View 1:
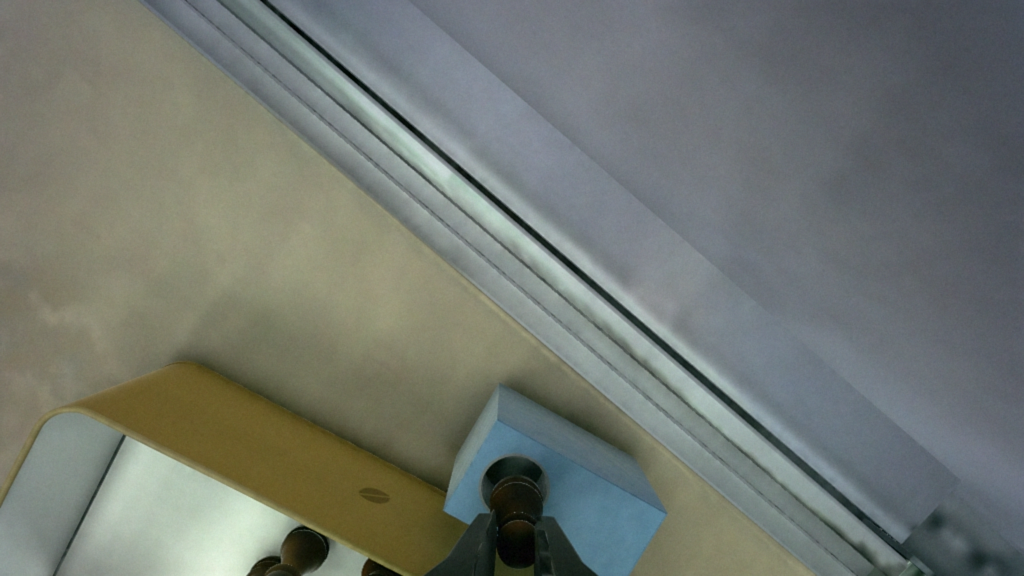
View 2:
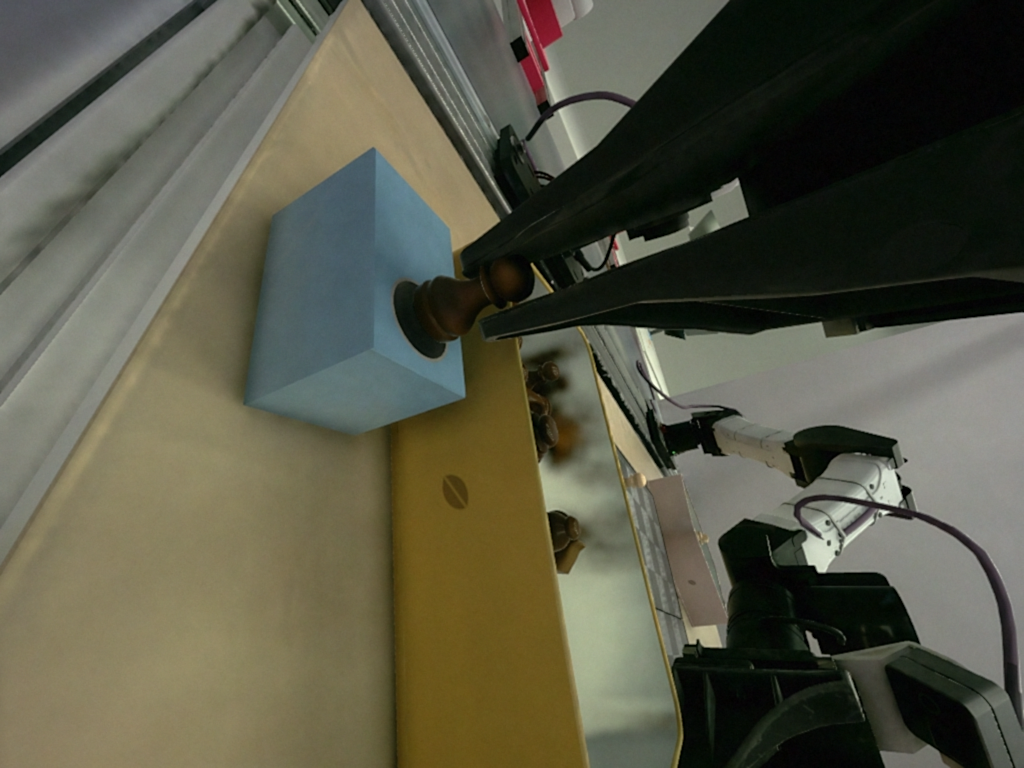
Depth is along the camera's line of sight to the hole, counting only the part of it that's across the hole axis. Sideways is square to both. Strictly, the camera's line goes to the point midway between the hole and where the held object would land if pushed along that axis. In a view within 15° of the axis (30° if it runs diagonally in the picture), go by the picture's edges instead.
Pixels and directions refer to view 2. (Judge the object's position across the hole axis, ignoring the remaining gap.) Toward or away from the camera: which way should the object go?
Toward the camera
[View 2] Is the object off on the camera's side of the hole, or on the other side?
the other side
